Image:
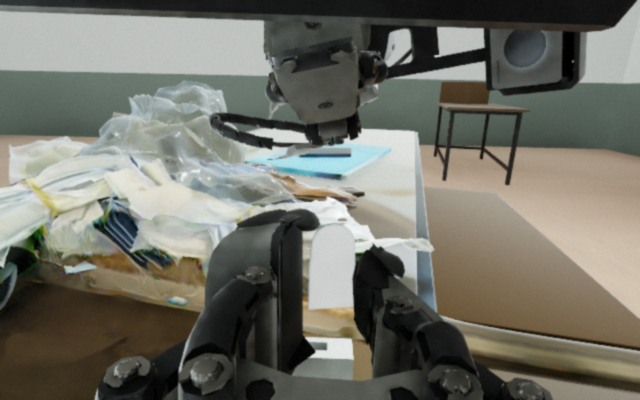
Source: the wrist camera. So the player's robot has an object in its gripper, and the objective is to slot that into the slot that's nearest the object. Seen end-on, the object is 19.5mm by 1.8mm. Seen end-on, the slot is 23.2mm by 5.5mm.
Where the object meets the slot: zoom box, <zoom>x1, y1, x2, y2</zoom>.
<zoom>150, 120, 430, 400</zoom>
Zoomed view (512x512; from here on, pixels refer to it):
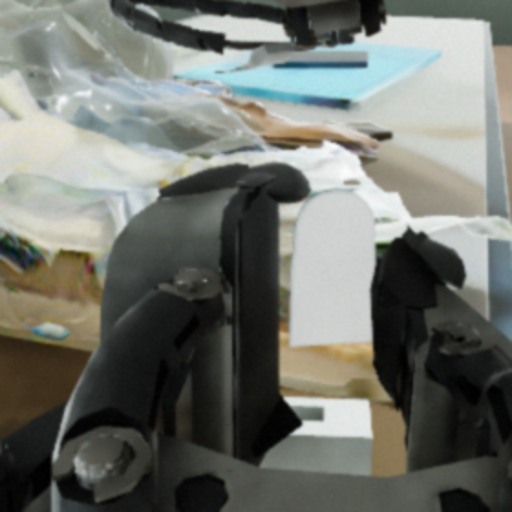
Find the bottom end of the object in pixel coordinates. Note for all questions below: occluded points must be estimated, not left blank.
(330, 342)
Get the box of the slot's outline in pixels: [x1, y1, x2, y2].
[232, 403, 324, 421]
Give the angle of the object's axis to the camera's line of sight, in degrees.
59
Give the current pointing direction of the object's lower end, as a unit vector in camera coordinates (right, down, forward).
[-0.03, 0.97, 0.25]
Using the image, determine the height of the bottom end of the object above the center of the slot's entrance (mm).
26.7
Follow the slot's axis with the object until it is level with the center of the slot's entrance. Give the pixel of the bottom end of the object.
(327, 438)
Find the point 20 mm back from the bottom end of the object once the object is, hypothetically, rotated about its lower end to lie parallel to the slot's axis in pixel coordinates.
(333, 264)
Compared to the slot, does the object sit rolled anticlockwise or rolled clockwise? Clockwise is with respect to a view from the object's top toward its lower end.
Anticlockwise
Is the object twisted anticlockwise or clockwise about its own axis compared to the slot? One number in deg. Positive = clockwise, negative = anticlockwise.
-11
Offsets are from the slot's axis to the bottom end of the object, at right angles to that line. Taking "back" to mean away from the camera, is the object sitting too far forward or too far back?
too far forward
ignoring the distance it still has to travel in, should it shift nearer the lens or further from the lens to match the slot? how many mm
further from the lens, 9.1 mm
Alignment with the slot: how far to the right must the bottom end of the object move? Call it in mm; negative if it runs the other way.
-12.1
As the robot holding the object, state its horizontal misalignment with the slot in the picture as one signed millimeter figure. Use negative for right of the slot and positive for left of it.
-12.1 mm
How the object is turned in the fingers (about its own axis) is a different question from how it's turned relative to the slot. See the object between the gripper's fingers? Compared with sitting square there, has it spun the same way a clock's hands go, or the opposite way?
It has spun the opposite way to a clock's hands, by 11°.
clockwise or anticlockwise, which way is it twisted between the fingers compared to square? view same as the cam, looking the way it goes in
anticlockwise
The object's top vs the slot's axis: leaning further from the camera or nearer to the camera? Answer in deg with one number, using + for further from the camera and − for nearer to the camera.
3
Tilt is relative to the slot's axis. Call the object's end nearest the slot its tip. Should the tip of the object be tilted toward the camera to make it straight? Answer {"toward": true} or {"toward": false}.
{"toward": false}
